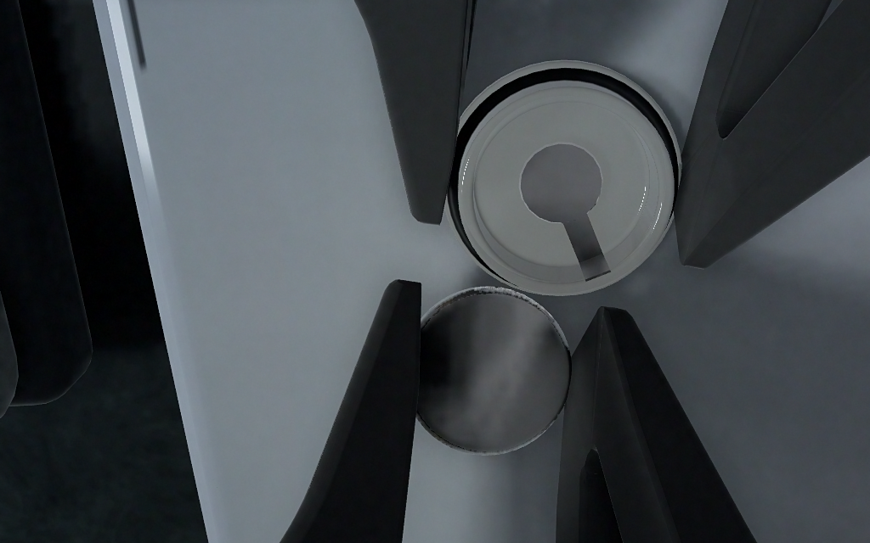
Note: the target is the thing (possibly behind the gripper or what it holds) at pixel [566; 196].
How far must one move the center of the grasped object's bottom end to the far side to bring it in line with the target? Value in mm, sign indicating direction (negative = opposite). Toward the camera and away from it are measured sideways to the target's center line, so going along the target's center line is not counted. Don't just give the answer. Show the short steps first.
Leading end at (485, 367), target at (566, 196)
Gap along the axis ≈ 3.9 mm
Pushed straight on, it lands at (484, 354)
Its miss has a component of 142.4 px to the far side
Scale that way ≈ 7.8 px/mm
Offset = 142.4 / 7.8 = 18.3 mm
Answer: -18.3

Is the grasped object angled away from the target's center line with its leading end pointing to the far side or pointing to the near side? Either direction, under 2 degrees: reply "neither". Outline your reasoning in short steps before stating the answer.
Leading end at (485, 367)
10 mm back along its center line: (497, 386)
If it were straight, that would be at (486, 406)
The difference has a component of 17.4 px to the near side
At about 8.23 px/mm, that's 17.4 / 8.23 = 2.1 mm
Its back end leans asin(2.1 / 10) = 12° that way, so its leading end points to the far side
Answer: far side

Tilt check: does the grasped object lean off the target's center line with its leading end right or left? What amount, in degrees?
9 degrees left

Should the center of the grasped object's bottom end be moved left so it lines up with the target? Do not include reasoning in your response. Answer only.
no
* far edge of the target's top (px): (581, 296)
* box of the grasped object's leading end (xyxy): [402, 285, 567, 449]
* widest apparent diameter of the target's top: 219 px
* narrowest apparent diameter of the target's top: 207 px
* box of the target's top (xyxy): [457, 86, 676, 297]
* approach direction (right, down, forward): [0.04, -0.33, 0.94]
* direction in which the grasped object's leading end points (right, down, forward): [-0.08, -0.09, 0.99]
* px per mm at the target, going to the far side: 8.3
